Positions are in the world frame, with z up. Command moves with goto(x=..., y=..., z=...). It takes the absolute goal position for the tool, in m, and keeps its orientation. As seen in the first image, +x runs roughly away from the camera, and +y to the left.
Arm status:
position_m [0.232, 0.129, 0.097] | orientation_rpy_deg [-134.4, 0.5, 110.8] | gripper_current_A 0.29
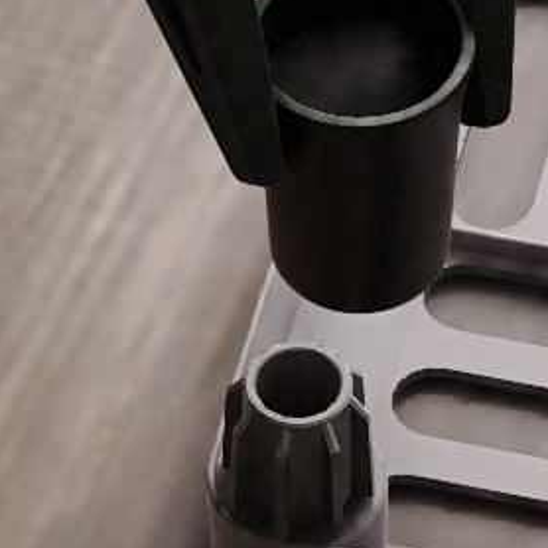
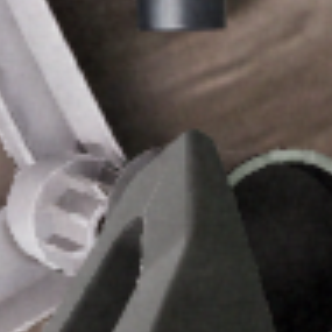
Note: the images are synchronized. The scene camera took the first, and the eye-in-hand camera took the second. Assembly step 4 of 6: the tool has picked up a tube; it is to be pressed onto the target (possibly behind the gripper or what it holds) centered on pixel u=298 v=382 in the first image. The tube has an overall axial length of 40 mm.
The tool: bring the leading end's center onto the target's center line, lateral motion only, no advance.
goto(x=0.234, y=0.137, z=0.097)
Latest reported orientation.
[-134.4, 0.5, 110.8]
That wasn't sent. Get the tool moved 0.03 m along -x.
goto(x=0.202, y=0.129, z=0.097)
